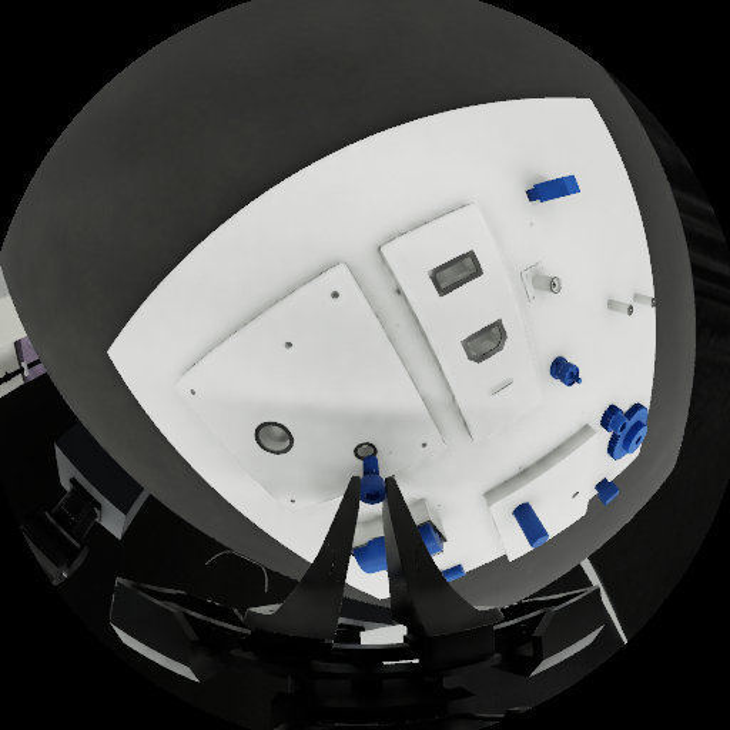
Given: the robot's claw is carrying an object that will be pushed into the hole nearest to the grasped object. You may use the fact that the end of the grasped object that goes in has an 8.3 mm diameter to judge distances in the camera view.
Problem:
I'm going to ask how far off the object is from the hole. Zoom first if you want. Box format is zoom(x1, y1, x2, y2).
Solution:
zoom(290, 400, 440, 550)
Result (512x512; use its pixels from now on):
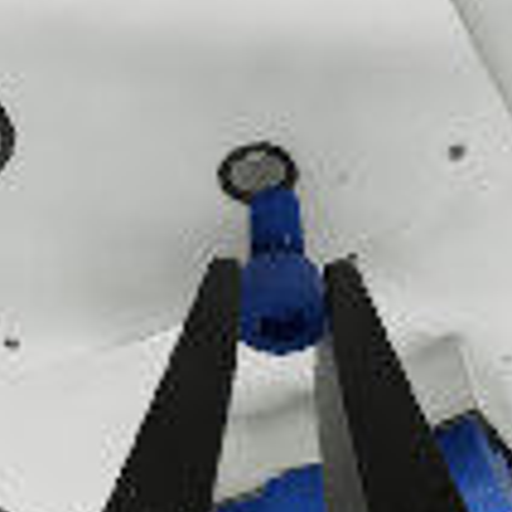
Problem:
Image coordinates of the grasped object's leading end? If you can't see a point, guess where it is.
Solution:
[273, 205]
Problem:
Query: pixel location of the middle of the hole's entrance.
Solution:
[257, 175]
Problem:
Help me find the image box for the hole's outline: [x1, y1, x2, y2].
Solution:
[229, 153, 285, 196]
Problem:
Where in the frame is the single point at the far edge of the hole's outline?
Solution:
[259, 196]
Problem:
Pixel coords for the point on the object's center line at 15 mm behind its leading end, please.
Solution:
[278, 261]
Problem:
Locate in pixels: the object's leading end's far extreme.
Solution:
[275, 226]
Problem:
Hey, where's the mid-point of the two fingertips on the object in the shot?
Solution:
[270, 272]
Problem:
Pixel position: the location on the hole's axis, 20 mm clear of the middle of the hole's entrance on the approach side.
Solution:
[265, 265]
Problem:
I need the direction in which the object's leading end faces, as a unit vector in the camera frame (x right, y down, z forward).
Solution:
[-0.03, -0.23, 0.97]
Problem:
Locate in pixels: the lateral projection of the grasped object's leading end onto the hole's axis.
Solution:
[258, 178]
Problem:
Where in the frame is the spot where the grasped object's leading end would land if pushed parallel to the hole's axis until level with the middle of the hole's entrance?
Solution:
[273, 202]
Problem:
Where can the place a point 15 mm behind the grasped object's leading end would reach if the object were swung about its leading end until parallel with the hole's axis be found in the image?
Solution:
[281, 271]
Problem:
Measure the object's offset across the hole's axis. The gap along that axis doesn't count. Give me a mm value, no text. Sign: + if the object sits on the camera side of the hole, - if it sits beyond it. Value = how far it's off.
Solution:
-6.0
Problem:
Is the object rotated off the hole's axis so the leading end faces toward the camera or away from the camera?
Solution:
Away
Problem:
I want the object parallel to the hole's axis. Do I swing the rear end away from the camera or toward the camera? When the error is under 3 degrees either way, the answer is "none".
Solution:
Away
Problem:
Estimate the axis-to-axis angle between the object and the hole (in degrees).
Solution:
8 degrees
